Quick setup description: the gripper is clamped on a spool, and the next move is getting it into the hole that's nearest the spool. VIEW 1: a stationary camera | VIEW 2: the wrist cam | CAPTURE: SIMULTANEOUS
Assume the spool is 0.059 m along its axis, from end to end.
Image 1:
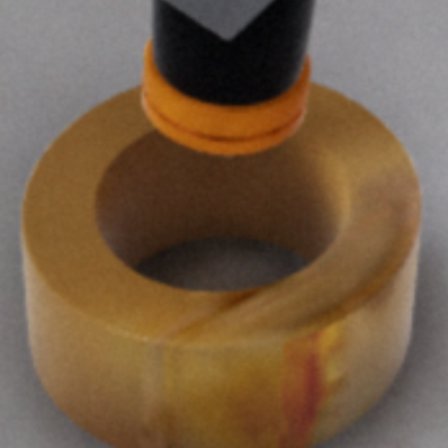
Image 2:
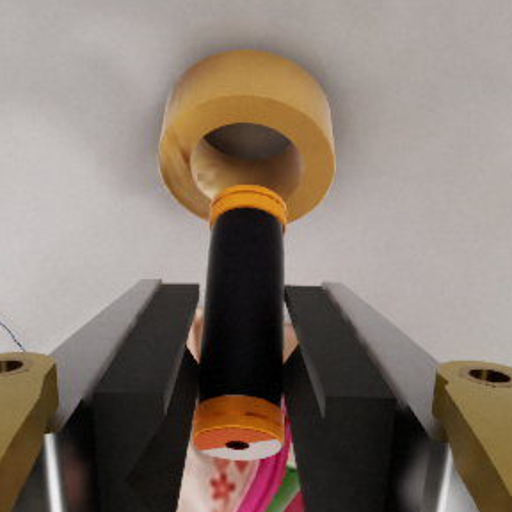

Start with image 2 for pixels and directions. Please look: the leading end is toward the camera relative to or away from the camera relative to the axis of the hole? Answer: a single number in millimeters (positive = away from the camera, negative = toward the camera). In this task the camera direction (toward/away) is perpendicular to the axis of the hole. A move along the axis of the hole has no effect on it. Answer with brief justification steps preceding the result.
Image 2: leading end at x=248, y=208, hole at x=246, y=168
Image 1: leading end at x=223, y=101, hole at x=221, y=199
Let g be the gap along the axis, d the offset away from image 2's camera, and s the offset to the right in image 2
s ≈ 0.6 mm
In image 2 it looks 9.5 mm out along the axis: 0.65 g + 0.76 d = 9.5
In image 1 it looks 0.3 mm across the axis (right is positive): 0.95 d - 0.32 s = 0.3
Solving: g = 14.0 mm, d = 0.5 mm
Answer: 0.5
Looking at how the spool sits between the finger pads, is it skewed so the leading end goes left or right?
right
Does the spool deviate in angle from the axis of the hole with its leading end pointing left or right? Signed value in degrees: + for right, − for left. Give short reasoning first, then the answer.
Leading end at x=248, y=208
50 mm back along its center line: x=239, y=404
If it were straight, that would be at x=240, y=395
The difference has a component of 1.1 px left
At about 5.21 px/mm, that's 1.1 / 5.21 = 0.2 mm
Its rear end leans asin(0.2 / 50) = 0° that way
Answer: 0
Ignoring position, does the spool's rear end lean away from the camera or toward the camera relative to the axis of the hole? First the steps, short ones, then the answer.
If it were straight, the spool would be seen about 44° from end-on
It's seen about 49° from end-on
Its rear end leans 49 - 44 = 5° away from the camera, so its leading end points toward the camera
Answer: away
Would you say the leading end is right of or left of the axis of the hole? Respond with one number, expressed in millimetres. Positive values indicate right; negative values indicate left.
0.6
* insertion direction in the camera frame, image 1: [-0.02, 0.70, 0.72]
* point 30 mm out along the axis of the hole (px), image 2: x=243, y=257
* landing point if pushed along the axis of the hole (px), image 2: x=249, y=169
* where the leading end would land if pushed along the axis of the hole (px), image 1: x=224, y=195
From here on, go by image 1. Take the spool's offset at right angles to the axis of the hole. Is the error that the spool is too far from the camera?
Yes
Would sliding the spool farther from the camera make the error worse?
Yes
